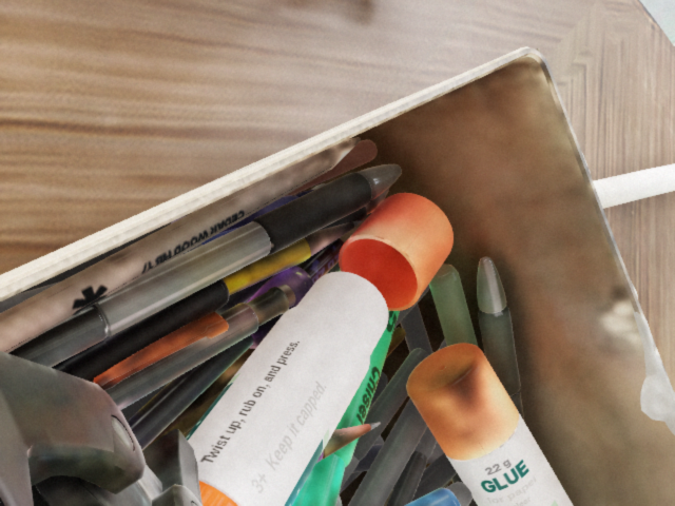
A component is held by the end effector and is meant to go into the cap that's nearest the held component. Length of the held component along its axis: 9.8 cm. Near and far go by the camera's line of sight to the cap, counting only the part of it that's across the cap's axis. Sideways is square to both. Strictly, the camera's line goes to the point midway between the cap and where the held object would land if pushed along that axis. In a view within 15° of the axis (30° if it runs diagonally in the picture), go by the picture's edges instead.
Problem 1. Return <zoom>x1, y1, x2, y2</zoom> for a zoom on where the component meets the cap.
<zoom>140, 86, 560, 506</zoom>
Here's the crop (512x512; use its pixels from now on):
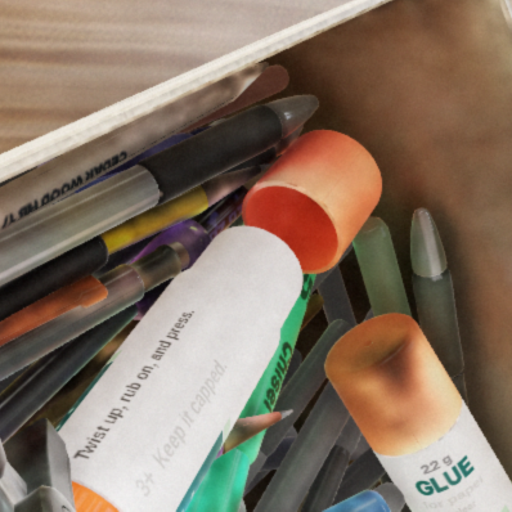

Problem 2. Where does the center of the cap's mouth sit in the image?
(290, 229)

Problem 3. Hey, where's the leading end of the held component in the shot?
(254, 270)

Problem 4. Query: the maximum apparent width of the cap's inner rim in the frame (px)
103

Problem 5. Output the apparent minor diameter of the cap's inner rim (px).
71

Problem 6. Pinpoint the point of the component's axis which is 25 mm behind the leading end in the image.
(210, 334)

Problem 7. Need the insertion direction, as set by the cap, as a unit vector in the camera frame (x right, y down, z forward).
[0.49, -0.55, 0.68]

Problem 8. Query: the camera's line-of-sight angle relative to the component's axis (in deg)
40

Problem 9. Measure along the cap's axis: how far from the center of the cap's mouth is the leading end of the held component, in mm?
12.2 mm

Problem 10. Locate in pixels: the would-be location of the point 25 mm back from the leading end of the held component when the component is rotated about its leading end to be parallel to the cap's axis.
(197, 341)

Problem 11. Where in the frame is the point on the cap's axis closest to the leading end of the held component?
(266, 260)

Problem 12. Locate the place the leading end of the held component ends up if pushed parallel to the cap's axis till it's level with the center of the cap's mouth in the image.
(278, 239)

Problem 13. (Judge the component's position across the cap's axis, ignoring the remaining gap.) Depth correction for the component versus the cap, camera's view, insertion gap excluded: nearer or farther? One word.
nearer

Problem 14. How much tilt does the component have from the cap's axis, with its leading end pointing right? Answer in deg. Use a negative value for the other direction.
-3

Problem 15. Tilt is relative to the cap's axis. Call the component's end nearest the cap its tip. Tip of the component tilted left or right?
Left

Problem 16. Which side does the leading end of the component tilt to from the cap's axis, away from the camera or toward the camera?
away
